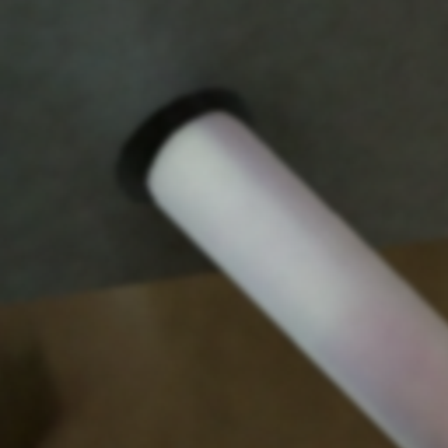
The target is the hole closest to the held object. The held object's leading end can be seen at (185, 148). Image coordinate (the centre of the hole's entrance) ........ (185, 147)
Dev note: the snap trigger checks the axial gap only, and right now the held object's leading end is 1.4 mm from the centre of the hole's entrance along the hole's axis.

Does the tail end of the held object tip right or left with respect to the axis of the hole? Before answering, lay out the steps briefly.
Leading end at (185, 148)
30 mm back along its center line: (383, 344)
If it were straight, that would be at (335, 359)
The difference has a component of 48.2 px right
At about 10.4 px/mm, that's 48.2 / 10.4 = 4.6 mm
Its tail end leans asin(4.6 / 30) = 9° that way, so its leading end points left
=> right
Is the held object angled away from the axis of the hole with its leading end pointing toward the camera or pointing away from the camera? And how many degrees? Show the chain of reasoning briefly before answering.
If it were straight, the held object would be seen about 55° from end-on
It's seen about 65° from end-on
Its tail end leans 65 - 55 = 10° away from the camera, so its leading end points toward the camera
=> toward, 10°
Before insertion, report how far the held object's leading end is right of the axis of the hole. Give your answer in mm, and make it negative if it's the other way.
0.0
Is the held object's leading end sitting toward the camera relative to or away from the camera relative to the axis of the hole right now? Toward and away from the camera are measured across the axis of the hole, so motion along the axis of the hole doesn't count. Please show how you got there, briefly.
Leading end at (185, 148), hole at (185, 147)
Gap along the axis ≈ 1.4 mm
Pushed straight in, it lands at (178, 139)
Its miss has a component of 10.6 px toward the camera
Scale that way ≈ 5.57 px/mm
Offset = 10.6 / 5.57 = 1.9 mm
=> toward
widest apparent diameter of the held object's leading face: 110 px
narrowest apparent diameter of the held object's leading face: 46 px
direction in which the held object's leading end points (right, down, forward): [-0.69, -0.64, 0.33]
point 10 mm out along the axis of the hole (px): (231, 213)
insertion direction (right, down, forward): [-0.54, -0.67, 0.50]
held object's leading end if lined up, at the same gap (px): (191, 156)
